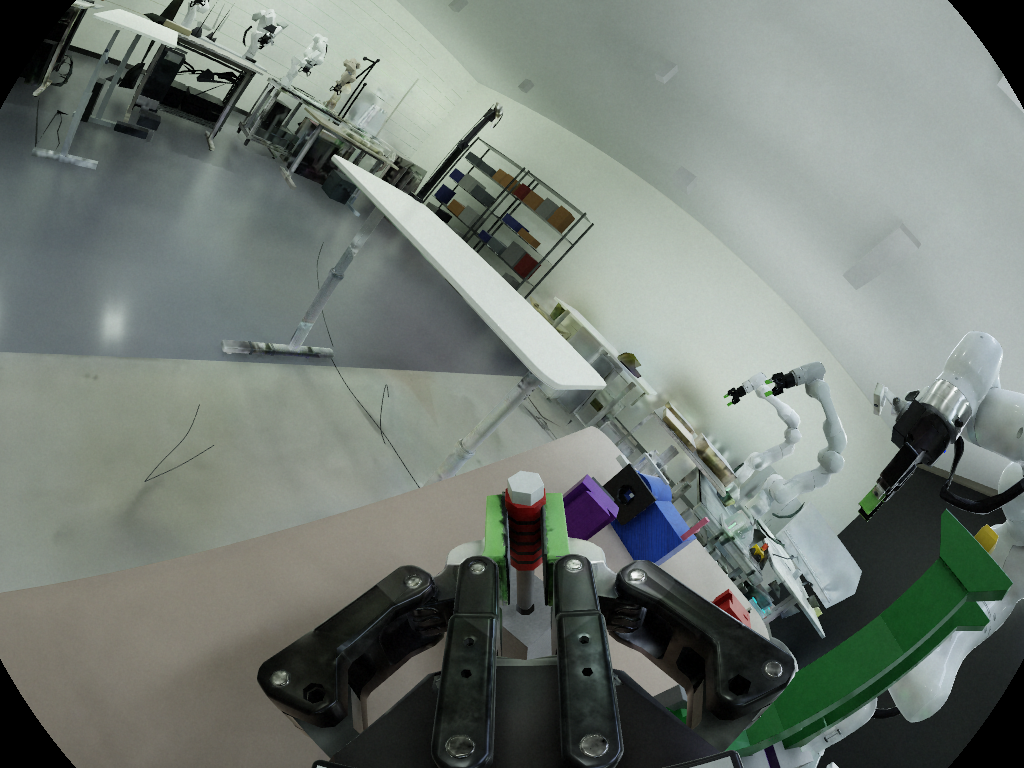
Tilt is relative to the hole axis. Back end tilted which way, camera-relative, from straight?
Away from the camera.
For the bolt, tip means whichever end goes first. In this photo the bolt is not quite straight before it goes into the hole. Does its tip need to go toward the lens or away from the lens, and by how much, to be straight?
Away from the lens, 2°
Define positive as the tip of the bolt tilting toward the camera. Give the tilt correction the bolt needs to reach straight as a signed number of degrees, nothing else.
-2
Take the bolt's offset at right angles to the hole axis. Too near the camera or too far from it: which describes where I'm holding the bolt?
Too near the camera.
